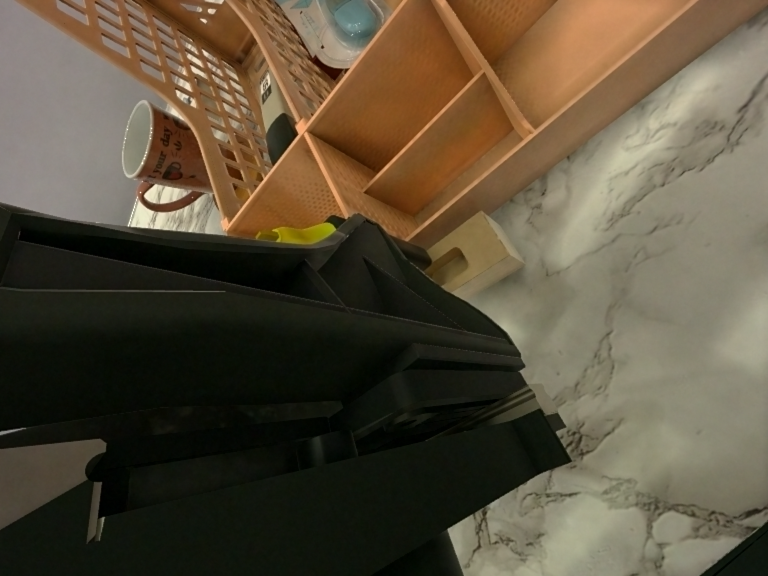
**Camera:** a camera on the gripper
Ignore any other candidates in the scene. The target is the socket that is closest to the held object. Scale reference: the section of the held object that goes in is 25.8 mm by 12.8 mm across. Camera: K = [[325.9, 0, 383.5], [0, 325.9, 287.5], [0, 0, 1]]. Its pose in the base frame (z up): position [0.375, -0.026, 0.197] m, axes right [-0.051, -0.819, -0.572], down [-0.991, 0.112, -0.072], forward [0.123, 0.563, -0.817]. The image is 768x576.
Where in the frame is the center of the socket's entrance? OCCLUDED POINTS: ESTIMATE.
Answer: [443, 269]

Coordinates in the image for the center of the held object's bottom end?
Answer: [414, 268]

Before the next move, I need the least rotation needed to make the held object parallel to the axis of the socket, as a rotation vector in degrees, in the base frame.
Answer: [1, 1, 0]

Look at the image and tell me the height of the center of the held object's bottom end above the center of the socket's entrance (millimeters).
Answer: 0.5

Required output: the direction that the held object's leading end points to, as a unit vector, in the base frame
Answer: [0.01, -0.01, -1.00]

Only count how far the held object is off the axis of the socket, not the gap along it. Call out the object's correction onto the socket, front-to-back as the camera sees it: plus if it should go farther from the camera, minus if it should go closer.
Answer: -17.4 mm

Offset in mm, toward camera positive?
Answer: -17.4 mm

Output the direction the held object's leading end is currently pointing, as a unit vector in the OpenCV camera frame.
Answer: [0.58, 0.06, 0.81]

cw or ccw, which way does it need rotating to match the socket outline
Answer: cw

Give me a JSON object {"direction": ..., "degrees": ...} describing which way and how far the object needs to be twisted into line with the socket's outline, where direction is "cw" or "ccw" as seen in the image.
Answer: {"direction": "cw", "degrees": 5}

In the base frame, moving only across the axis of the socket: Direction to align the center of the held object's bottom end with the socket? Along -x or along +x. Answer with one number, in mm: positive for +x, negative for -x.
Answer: -3.3

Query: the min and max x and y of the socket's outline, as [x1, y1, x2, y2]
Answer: [418, 244, 471, 294]

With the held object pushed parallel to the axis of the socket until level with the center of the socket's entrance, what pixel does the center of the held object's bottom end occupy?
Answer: [414, 268]

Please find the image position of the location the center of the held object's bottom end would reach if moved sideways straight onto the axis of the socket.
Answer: [442, 269]
